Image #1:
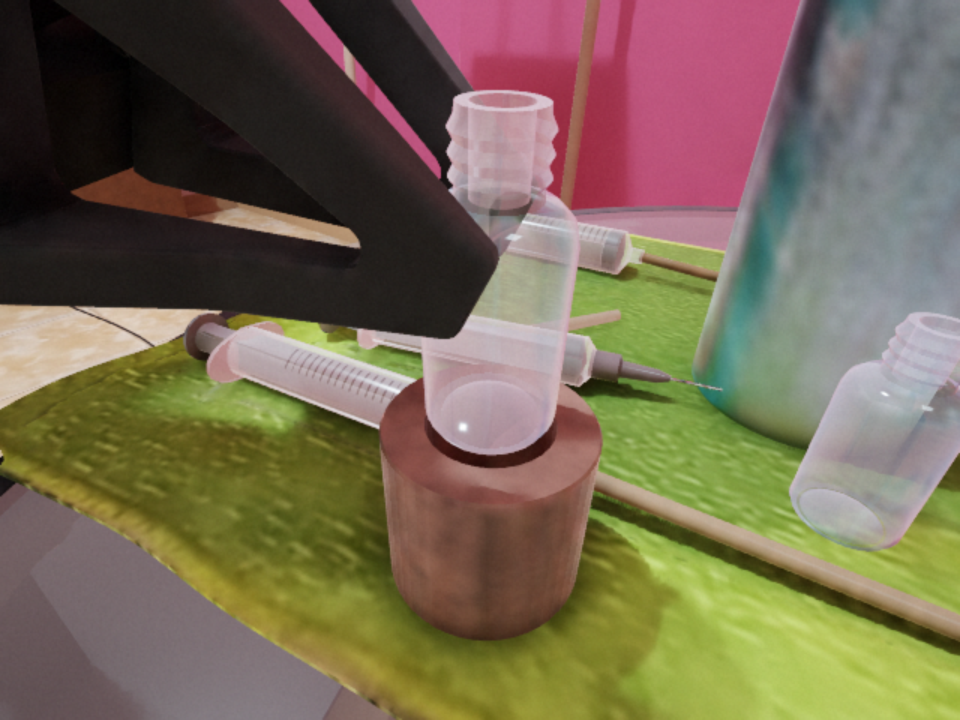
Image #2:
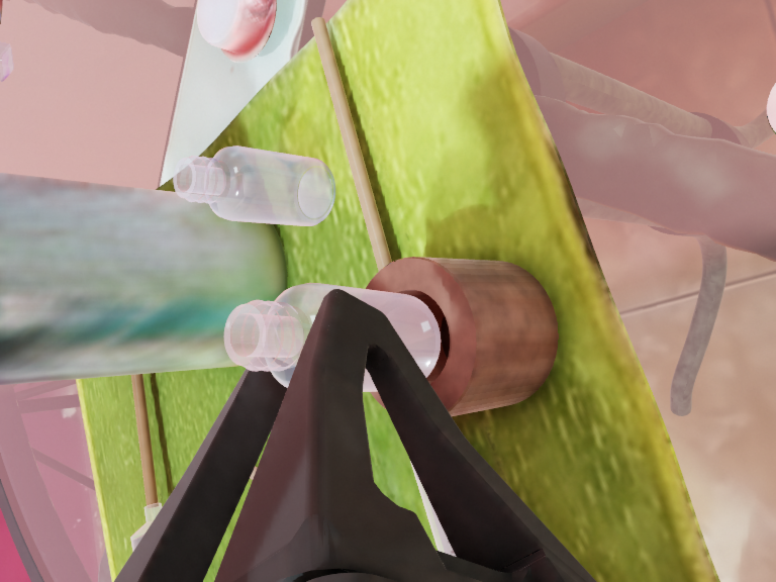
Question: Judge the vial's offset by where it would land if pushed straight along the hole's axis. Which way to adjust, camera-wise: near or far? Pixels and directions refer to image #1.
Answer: Near.
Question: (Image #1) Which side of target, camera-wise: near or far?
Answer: Far.
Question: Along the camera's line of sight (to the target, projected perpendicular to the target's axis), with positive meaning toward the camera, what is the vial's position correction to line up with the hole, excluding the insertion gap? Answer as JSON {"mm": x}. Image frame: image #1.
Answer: {"mm": 0.7}
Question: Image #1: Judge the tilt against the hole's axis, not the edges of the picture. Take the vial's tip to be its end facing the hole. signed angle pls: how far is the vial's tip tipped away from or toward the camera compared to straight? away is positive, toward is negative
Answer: +6°
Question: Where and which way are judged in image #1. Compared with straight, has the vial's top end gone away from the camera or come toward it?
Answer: Toward
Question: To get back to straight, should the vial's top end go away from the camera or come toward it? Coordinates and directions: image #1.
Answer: Away
